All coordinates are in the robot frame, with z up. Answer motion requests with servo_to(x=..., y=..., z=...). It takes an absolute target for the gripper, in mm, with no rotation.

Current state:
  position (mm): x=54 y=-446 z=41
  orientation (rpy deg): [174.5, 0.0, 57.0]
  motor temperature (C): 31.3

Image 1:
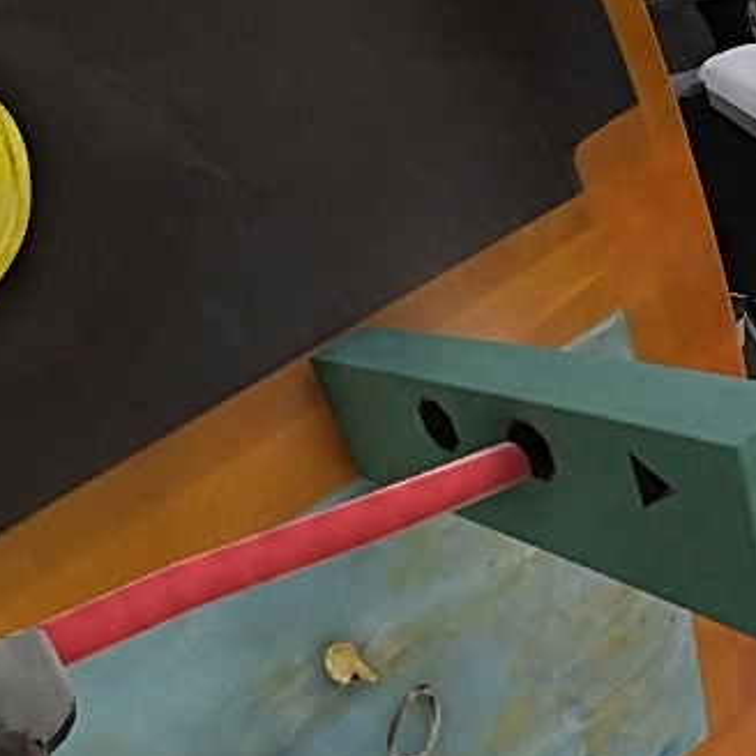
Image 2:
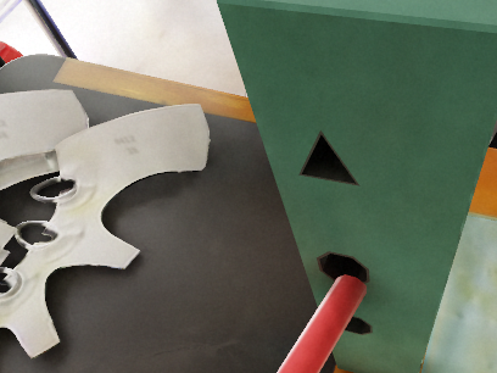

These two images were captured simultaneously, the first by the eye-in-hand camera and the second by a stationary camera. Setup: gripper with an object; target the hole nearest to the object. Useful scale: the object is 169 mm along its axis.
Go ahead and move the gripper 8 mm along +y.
servo_to(x=54, y=-438, z=41)
